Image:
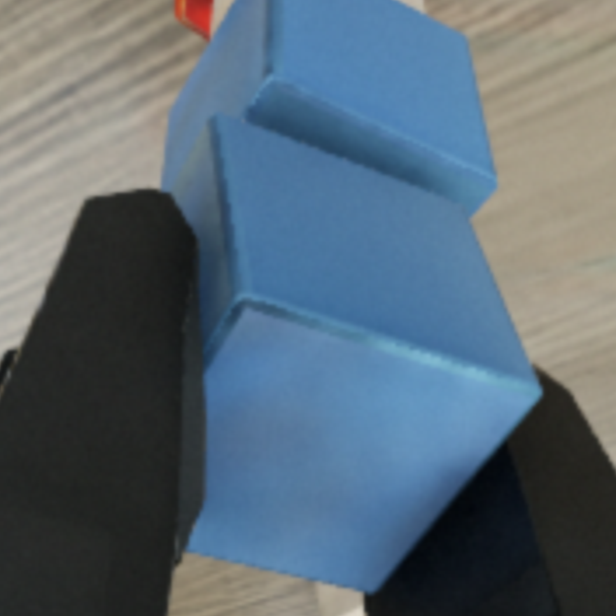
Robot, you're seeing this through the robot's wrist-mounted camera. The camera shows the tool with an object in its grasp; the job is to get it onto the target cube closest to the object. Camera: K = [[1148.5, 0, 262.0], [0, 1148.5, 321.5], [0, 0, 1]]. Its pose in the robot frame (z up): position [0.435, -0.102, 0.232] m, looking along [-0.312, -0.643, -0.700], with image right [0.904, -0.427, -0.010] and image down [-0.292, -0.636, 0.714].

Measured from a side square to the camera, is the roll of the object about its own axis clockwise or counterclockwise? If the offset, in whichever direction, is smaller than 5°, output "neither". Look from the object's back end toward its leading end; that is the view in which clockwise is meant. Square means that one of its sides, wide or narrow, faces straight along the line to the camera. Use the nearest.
Clockwise

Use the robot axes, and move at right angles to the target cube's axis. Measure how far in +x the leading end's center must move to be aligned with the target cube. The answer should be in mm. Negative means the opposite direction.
4

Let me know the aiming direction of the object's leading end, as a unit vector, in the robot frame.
[-0.14, -0.03, -0.99]

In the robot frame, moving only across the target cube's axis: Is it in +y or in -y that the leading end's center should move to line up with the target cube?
-y

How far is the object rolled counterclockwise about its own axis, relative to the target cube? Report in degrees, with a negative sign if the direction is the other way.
1

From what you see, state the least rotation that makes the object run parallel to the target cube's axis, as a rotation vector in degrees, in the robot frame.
[2, -8, 0]

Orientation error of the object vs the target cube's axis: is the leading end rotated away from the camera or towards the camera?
Away

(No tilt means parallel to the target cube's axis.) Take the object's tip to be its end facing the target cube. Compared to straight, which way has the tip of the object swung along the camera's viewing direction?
Away from the camera

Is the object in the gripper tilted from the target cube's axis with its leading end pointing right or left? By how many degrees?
Left, 7°

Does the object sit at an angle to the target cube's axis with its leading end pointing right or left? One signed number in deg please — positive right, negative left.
-7

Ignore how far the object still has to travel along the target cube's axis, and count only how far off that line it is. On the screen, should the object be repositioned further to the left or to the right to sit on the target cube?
It should be repositioned further to the right.
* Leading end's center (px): [278, 267]
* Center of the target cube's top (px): [319, 227]
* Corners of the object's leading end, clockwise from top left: [212, 103], [470, 203], [331, 398], [95, 328]
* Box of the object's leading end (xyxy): [95, 103, 470, 398]
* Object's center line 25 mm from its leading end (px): [311, 434]
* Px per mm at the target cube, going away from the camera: 6.9
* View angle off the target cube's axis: 41°
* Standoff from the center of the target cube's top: 6 mm
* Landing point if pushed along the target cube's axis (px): [278, 231]
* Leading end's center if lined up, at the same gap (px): [321, 263]
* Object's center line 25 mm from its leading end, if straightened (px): [278, 452]
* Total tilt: 9°
